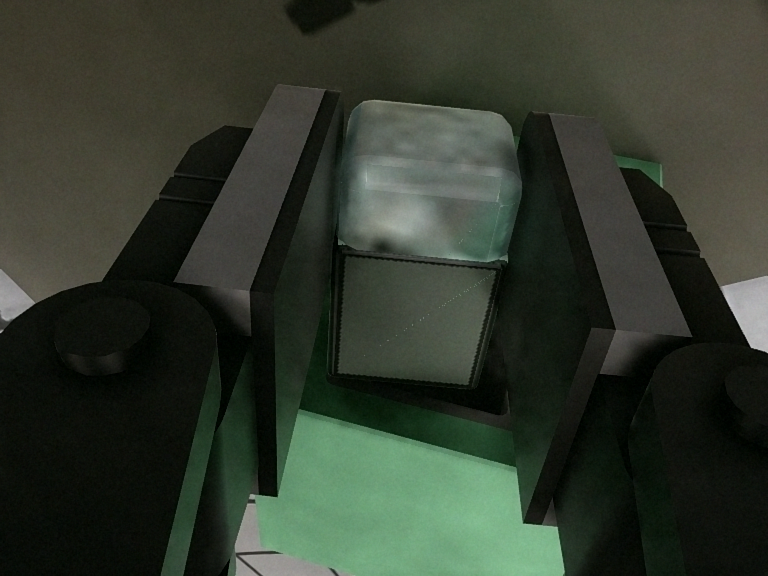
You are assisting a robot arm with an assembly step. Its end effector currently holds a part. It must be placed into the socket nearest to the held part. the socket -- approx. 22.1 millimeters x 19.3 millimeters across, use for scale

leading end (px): (403, 340)
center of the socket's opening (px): (439, 345)
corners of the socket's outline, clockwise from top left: (383, 284), (525, 317), (506, 417), (344, 375)
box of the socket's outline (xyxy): [344, 284, 525, 417]
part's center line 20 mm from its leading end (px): (420, 223)
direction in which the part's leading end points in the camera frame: [-0.09, 0.75, 0.66]
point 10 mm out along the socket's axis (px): (447, 293)
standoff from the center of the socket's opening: 1.9 mm
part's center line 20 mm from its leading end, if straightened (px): (416, 225)
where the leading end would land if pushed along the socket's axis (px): (402, 350)
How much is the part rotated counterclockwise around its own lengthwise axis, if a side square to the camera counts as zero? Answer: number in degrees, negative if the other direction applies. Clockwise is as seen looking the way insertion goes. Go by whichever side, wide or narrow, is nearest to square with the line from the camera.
5
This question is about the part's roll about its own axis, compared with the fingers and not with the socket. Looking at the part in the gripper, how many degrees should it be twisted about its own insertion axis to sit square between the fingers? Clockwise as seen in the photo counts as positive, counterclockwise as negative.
2°
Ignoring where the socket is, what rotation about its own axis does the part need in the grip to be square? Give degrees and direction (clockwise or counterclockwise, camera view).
2° clockwise
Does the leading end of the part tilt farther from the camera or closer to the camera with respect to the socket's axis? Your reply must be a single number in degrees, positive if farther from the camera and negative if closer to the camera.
-1
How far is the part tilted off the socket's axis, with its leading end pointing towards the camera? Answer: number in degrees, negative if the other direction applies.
1
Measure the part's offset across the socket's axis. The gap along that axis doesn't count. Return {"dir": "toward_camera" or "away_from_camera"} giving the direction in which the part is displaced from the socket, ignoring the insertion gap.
{"dir": "toward_camera"}
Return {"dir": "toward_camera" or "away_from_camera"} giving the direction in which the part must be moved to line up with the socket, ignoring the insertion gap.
{"dir": "away_from_camera"}
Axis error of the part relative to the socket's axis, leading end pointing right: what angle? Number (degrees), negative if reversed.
-1
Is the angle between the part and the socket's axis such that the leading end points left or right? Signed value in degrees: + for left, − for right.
1
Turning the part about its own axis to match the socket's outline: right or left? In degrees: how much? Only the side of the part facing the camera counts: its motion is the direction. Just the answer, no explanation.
13 degrees left
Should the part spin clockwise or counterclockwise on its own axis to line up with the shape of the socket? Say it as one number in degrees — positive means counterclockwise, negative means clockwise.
-13
